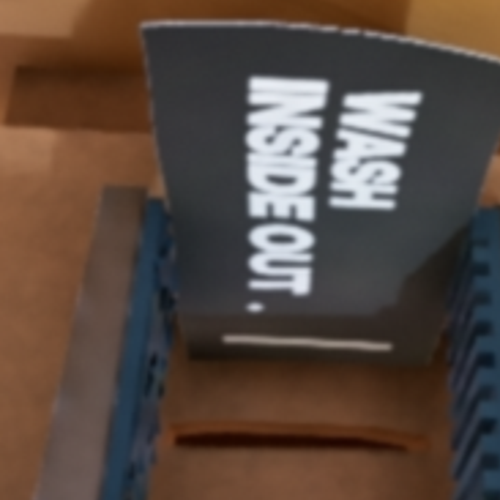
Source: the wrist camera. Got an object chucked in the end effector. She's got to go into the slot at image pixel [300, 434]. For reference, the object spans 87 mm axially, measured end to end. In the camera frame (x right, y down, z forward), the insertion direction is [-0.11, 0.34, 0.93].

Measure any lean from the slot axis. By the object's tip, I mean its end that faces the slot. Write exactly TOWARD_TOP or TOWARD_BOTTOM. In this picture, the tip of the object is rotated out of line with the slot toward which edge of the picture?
TOWARD_BOTTOM
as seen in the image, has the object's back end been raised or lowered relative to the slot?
it's been raised.
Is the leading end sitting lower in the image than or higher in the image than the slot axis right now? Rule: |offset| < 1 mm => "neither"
Higher
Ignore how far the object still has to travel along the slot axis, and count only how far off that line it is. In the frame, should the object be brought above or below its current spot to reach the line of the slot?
Below
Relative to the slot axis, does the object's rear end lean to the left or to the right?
Left
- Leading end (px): (308, 362)
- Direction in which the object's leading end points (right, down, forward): [-0.07, 0.56, 0.83]
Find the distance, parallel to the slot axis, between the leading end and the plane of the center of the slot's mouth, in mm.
Unclear from nearly end-on: roughly 0 to 6 mm. A side view would help.
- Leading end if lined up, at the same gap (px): (301, 434)
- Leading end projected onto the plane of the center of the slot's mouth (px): (307, 363)
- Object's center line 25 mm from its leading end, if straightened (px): (321, 338)
